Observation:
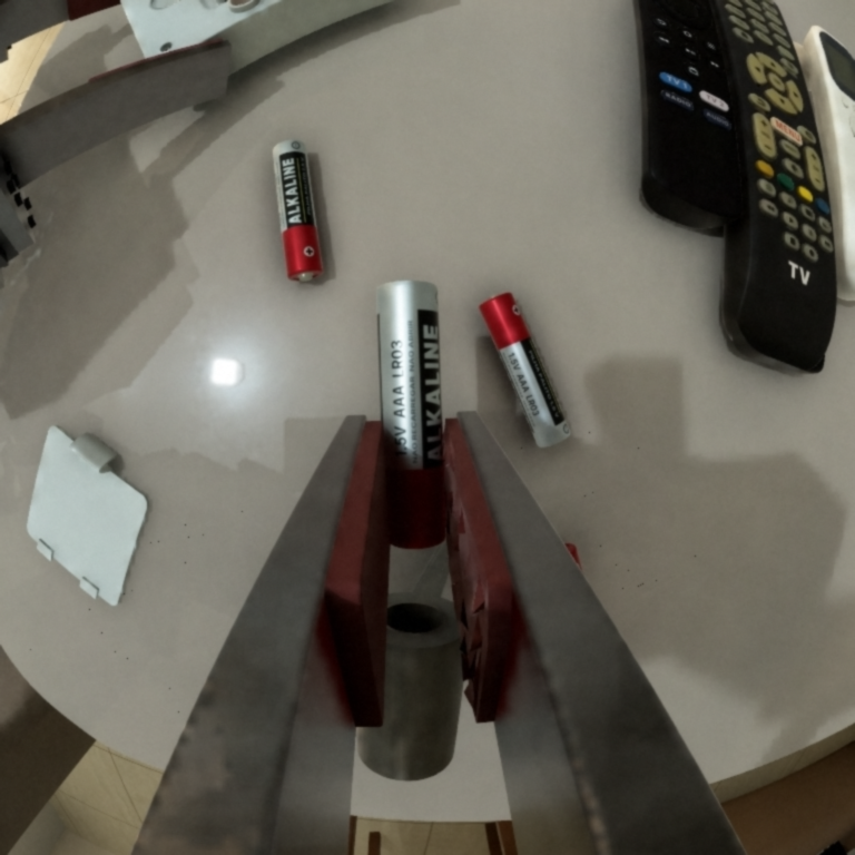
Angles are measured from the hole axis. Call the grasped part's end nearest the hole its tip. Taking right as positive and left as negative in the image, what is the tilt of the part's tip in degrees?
6°
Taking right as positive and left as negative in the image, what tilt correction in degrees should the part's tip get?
-6°
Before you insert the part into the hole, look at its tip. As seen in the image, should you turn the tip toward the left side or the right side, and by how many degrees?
The left side, 6 degrees
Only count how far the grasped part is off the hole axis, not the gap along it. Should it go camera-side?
Yes.
